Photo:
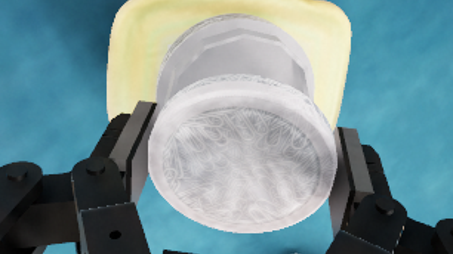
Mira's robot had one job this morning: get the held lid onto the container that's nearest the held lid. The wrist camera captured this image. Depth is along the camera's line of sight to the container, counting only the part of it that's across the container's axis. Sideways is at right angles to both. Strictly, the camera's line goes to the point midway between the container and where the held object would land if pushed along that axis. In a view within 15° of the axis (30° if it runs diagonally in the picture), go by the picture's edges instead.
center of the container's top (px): [242, 106]
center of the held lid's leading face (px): [242, 150]
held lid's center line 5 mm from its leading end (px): [241, 160]
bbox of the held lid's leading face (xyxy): [153, 73, 335, 214]
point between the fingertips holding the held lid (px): [243, 139]
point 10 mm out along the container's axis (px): [248, 118]
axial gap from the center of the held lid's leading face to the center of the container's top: 18.7 mm
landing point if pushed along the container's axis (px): [232, 125]
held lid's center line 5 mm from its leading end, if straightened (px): [245, 158]
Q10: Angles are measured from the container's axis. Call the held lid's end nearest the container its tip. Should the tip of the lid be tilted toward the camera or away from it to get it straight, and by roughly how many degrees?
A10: Away from the camera, 4°
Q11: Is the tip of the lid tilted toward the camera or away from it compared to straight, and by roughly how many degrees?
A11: Toward the camera, 4°
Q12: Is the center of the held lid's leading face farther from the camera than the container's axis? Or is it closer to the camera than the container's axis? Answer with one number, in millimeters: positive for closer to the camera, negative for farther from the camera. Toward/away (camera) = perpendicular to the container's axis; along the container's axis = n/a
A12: -5.8
